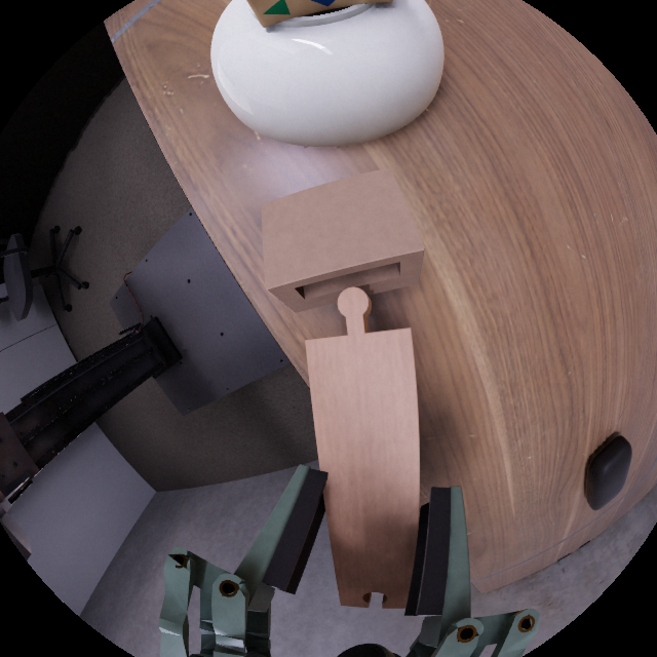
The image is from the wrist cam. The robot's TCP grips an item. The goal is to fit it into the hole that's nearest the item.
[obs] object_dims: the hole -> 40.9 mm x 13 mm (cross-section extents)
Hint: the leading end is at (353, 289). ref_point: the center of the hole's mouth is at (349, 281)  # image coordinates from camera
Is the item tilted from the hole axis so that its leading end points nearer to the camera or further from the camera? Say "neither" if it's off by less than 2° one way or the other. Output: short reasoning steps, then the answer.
If it were straight, the item would be seen about 66° from end-on
It's seen about 78° from end-on
Its tail end leans 78 - 66 = 12° further from the camera, so its leading end points nearer to the camera
=> Nearer

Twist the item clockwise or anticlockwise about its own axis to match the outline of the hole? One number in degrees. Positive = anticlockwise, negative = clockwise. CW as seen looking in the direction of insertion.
-3

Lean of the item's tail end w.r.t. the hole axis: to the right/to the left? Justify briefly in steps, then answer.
Leading end at (353, 289)
50 mm back along its center line: (366, 420)
If it were straight, that would be at (379, 424)
The difference has a component of 12.3 px to the left
At about 2.78 px/mm, that's 12.3 / 2.78 = 4.4 mm
Its tail end leans asin(4.4 / 50) = 5° that way, so its leading end points to the right
=> Left
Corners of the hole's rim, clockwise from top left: (294, 288), (400, 261), (400, 276), (305, 299)
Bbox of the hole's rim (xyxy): [294, 261, 400, 299]
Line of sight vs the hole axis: 64°
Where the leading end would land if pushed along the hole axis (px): (351, 279)
